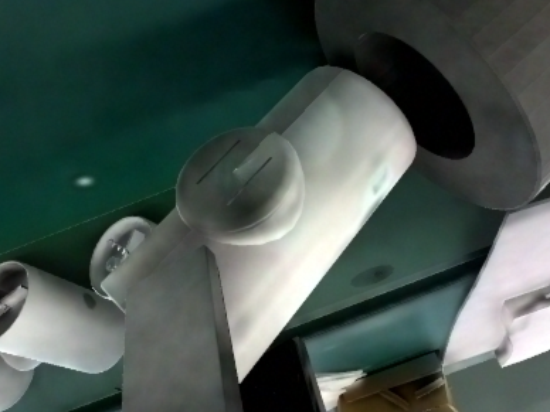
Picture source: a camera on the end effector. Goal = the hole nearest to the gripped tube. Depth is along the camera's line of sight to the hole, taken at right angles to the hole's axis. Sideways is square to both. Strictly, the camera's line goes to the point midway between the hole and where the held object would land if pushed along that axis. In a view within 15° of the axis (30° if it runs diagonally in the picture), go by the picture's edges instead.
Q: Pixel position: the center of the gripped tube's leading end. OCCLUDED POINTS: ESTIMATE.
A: (362, 113)
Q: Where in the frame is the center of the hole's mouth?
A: (410, 97)
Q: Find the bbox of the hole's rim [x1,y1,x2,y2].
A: [354, 32, 474, 159]
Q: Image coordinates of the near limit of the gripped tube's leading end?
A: (386, 90)
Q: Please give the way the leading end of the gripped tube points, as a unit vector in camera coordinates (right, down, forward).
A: [0.64, -0.65, 0.42]
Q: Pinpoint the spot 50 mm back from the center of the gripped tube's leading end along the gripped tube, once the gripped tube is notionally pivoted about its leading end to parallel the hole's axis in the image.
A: (245, 211)
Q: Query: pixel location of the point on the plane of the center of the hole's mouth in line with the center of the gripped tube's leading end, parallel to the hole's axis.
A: (371, 105)
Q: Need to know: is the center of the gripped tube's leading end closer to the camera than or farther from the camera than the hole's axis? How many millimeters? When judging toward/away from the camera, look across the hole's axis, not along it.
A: farther, 27.0 mm
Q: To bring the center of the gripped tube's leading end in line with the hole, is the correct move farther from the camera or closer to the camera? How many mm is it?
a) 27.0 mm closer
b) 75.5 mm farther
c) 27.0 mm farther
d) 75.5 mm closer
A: a
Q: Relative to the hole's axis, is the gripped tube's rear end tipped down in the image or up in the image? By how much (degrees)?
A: down, 8°
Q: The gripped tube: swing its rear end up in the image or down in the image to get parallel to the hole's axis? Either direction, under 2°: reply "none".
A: up
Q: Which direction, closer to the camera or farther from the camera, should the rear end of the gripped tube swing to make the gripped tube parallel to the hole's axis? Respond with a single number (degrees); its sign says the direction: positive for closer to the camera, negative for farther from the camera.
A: -7
